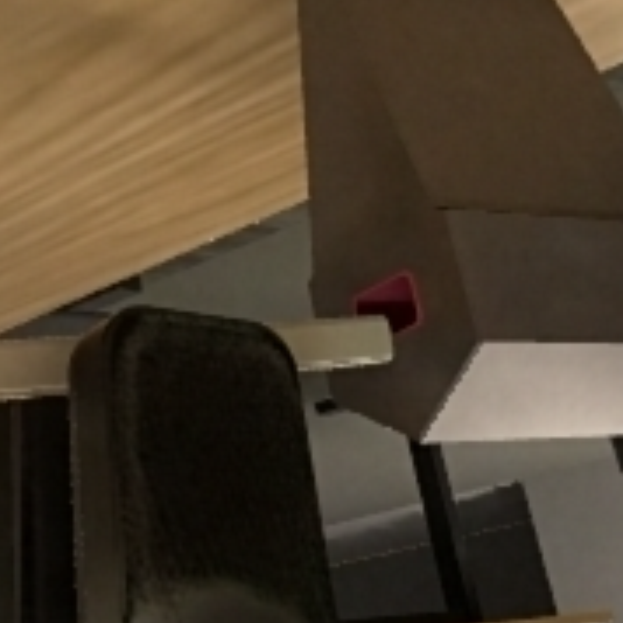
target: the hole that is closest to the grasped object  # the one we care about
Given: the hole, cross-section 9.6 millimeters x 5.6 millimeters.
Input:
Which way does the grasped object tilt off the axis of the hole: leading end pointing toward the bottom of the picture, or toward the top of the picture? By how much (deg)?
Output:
Up, 4°
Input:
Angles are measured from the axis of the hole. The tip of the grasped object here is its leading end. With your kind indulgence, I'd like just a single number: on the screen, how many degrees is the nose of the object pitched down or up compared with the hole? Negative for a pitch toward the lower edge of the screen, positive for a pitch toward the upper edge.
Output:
+4°
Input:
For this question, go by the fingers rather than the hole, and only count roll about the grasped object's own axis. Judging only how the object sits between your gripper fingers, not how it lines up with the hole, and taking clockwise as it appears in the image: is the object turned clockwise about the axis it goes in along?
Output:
Yes
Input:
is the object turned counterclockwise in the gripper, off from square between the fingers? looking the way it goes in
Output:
no
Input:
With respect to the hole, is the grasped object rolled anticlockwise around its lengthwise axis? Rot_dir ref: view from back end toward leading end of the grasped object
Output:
No
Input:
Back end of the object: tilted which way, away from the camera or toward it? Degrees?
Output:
Toward the camera, 4°
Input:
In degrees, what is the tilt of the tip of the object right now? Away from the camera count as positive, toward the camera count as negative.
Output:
+4°
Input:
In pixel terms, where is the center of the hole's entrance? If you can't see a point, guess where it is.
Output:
[385, 310]
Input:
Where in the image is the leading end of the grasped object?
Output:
[364, 341]
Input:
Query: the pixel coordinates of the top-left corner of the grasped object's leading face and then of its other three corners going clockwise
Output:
[333, 323], [389, 314], [396, 360], [339, 367]
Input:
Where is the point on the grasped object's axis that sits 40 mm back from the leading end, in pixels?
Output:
[58, 366]
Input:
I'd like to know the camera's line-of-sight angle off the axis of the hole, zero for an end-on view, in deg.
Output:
49°
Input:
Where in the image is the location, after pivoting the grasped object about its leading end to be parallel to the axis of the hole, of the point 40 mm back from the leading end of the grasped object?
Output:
[44, 337]
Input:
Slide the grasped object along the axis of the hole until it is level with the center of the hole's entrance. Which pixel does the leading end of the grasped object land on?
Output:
[386, 341]
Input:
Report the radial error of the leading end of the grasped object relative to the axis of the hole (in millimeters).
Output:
3 mm
